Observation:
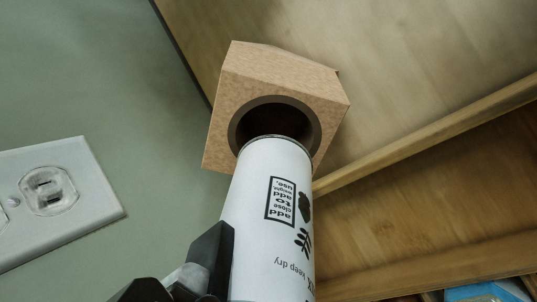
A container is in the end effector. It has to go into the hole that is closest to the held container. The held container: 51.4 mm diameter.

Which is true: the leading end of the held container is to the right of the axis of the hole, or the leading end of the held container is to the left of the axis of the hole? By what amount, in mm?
left, 0.4 mm

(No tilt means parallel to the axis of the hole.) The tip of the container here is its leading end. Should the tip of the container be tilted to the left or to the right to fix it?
The tip should be tilted to the left.

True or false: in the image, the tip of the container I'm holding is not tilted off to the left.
True

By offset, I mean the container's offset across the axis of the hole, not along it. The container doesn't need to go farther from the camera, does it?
No, it doesn't.

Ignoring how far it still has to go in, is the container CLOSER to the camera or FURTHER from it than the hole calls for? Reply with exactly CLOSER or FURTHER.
FURTHER

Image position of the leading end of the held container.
(274, 166)

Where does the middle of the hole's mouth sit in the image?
(274, 138)

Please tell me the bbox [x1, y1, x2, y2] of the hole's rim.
[235, 102, 313, 168]

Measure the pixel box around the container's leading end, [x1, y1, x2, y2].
[237, 134, 312, 194]

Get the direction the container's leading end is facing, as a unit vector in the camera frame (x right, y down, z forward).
[0.10, -0.57, 0.82]

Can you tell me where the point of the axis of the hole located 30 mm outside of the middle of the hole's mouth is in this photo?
(275, 163)

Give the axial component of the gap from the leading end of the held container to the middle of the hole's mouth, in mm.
23.5 mm

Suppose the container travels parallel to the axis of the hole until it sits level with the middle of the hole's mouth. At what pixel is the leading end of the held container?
(274, 146)

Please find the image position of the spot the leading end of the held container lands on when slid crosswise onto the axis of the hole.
(274, 157)

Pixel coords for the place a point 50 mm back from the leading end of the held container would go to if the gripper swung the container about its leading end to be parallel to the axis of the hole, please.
(275, 225)
